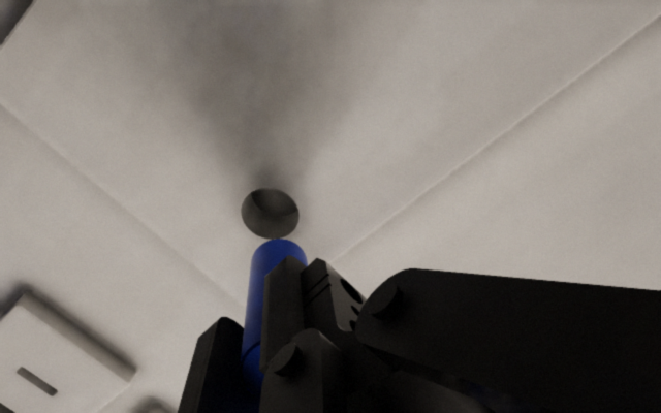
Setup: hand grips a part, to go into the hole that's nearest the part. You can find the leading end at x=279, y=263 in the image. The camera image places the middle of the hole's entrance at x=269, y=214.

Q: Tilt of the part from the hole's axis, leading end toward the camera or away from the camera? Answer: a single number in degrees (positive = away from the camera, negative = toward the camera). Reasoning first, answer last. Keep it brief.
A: Leading end at x=279, y=263
10 mm back along its center line: x=279, y=280
If it were straight, that would be at x=273, y=285
The difference has a component of 5.8 px toward the camera
At about 3.06 px/mm, that's 5.8 / 3.06 = 1.9 mm
Its rear end leans asin(1.9 / 10) = 11° that way, so its leading end points away from the camera
Answer: +11
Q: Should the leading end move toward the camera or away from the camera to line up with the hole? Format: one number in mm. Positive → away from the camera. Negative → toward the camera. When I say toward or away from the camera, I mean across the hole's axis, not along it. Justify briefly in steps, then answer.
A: Leading end at x=279, y=263, hole at x=269, y=214
Gap along the axis ≈ 11.5 mm
Pushed straight in, it lands at x=285, y=242
Its miss has a component of 22.1 px away from the camera
Scale that way ≈ 2.89 px/mm
Offset = 22.1 / 2.89 = 7.6 mm
Answer: -7.6
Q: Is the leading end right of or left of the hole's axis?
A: right
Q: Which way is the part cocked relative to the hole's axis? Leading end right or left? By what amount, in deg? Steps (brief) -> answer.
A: Leading end at x=279, y=263
10 mm back along its center line: x=279, y=280
If it were straight, that would be at x=273, y=285
The difference has a component of 4.3 px right
At about 3.8 px/mm, that's 4.3 / 3.8 = 1.1 mm
Its rear end leans asin(1.1 / 10) = 6° that way, so its leading end points left
Answer: left, 6 deg
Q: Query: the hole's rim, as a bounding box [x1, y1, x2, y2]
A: [241, 188, 298, 238]
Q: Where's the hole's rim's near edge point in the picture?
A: x=277, y=189
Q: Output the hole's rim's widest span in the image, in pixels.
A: 58 px
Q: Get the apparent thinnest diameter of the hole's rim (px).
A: 50 px
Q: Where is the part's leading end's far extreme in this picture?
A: x=271, y=288
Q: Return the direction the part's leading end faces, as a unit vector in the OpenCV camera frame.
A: [-0.09, -0.34, 0.94]
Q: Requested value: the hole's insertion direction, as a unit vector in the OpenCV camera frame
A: [0.08, -0.47, 0.88]
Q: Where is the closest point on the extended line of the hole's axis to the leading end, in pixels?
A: x=262, y=234
